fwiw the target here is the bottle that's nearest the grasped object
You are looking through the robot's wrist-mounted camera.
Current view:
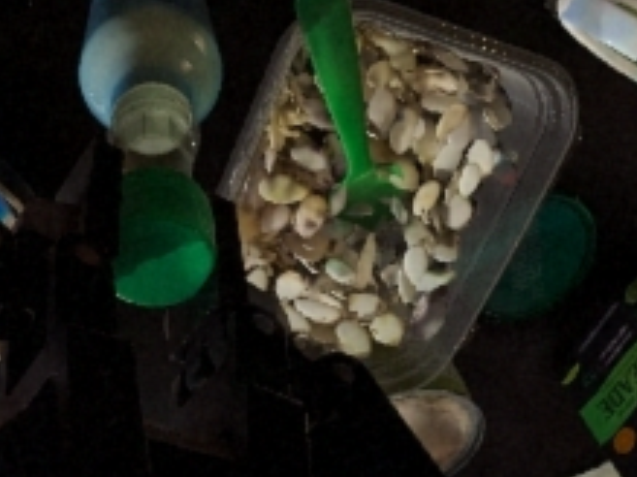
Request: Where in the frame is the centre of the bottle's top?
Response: (154, 168)
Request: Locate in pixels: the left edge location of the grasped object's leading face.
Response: (97, 214)
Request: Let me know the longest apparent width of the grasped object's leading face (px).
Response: 112 px
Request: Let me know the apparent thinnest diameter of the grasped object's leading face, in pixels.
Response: 90 px
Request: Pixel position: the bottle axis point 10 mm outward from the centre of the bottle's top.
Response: (155, 187)
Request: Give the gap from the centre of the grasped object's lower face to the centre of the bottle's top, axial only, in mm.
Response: 29.4 mm
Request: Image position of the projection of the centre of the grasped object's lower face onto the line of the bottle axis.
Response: (157, 228)
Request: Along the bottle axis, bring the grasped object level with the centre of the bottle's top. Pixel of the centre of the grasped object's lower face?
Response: (151, 154)
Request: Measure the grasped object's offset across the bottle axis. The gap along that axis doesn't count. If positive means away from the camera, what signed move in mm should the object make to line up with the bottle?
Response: +4.1 mm
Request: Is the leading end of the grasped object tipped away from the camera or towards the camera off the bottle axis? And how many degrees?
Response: towards, 5°
